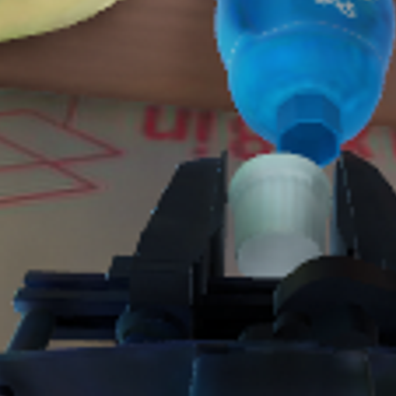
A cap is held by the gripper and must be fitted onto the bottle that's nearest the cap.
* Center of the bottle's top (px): (308, 144)
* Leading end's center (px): (280, 189)
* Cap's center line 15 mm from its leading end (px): (279, 232)
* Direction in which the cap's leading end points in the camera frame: [0.01, -0.58, 0.81]
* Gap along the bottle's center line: 28.1 mm
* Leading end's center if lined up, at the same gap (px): (310, 213)
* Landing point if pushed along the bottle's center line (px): (282, 121)
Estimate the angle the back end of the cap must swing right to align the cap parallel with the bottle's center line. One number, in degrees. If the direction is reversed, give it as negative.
-1
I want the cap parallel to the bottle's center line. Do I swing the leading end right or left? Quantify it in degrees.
1° right
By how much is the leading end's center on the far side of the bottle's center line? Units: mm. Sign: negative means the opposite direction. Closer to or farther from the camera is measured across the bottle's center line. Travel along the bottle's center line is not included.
-8.5
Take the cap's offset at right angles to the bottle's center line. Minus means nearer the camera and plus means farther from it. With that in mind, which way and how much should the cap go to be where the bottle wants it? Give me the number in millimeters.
+8.5 mm
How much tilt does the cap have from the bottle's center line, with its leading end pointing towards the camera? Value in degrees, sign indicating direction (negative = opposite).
0
